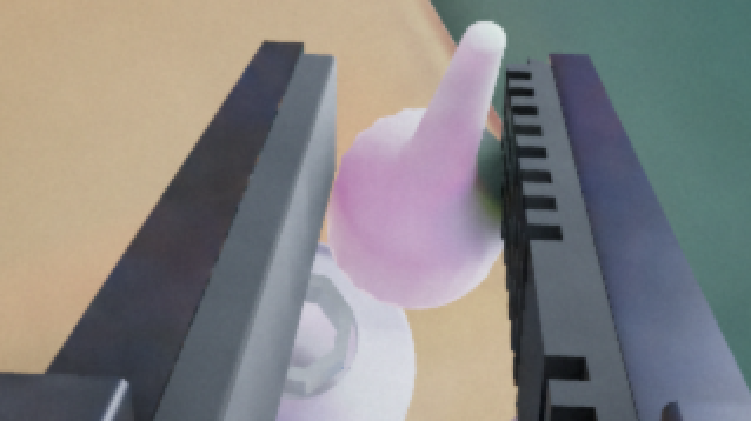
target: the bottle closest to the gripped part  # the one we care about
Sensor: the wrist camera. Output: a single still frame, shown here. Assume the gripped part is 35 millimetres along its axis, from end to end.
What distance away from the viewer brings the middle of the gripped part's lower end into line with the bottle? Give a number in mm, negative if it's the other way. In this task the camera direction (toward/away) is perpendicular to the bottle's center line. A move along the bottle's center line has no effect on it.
-6
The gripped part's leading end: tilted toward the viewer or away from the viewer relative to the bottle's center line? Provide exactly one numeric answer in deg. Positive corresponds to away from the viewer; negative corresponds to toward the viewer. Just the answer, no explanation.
-1
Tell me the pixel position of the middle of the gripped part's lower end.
(411, 229)
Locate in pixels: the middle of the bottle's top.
(295, 323)
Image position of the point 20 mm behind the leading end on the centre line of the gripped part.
(444, 133)
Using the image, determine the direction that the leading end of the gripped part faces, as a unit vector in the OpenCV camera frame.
[-0.16, 0.44, 0.88]
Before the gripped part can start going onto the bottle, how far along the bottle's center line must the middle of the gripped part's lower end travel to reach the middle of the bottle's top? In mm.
18 mm
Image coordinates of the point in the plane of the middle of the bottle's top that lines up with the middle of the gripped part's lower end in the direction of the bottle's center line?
(392, 288)
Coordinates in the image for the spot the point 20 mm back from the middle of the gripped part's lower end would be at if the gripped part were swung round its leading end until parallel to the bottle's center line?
(442, 136)
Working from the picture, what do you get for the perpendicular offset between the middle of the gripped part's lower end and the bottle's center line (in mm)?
11
